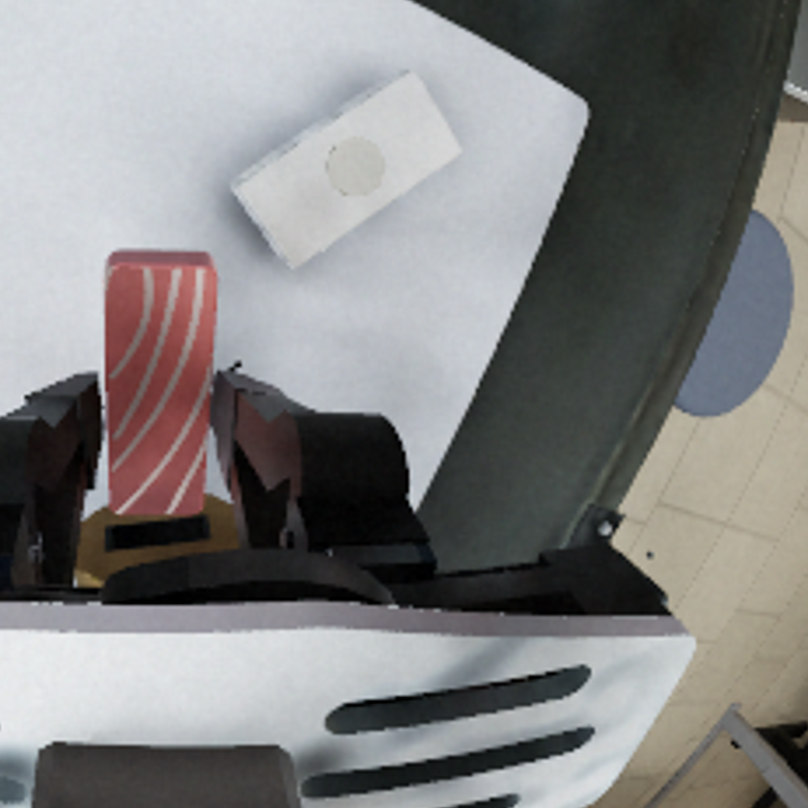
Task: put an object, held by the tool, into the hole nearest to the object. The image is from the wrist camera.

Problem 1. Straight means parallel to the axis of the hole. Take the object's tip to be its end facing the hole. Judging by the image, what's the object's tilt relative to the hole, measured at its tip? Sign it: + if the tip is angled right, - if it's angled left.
-6.9°
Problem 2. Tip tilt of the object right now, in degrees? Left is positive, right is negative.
+6.9°
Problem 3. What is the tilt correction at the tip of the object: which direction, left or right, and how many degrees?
Right, 6.9°
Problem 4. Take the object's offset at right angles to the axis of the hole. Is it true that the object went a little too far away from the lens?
No
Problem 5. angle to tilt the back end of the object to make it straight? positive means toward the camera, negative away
-12.2°
